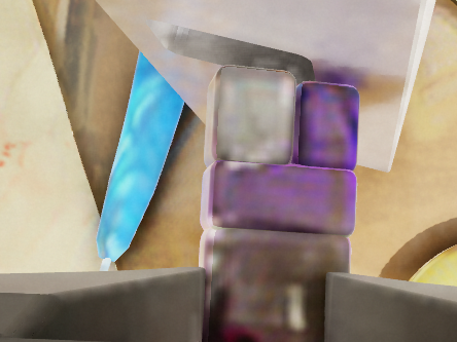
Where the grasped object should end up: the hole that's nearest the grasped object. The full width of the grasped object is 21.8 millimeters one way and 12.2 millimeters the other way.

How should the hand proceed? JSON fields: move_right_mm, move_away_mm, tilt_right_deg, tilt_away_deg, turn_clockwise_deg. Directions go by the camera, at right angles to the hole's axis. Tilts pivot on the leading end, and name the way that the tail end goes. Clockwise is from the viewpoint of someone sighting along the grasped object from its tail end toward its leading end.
{"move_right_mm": -7.9, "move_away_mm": 1.0, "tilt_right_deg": -13, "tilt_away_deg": 0, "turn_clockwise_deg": -19}

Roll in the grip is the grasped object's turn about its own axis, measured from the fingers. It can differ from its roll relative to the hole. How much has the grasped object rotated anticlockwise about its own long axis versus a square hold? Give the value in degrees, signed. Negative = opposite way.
-11
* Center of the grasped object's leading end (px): [281, 77]
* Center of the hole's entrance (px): [233, 54]
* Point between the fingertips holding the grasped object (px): [264, 310]
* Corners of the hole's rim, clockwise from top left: [141, 17], [310, 57], [317, 88], [168, 52]
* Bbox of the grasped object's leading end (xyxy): [210, 61, 354, 90]
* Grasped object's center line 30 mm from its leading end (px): [271, 276]
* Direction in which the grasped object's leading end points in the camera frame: [0.05, -1.00, 0.06]
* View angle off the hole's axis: 75°
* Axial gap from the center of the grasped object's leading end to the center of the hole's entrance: 2 mm
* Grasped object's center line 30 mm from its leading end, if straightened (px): [226, 269]
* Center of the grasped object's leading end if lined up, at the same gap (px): [230, 64]
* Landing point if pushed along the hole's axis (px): [284, 68]
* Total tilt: 13°
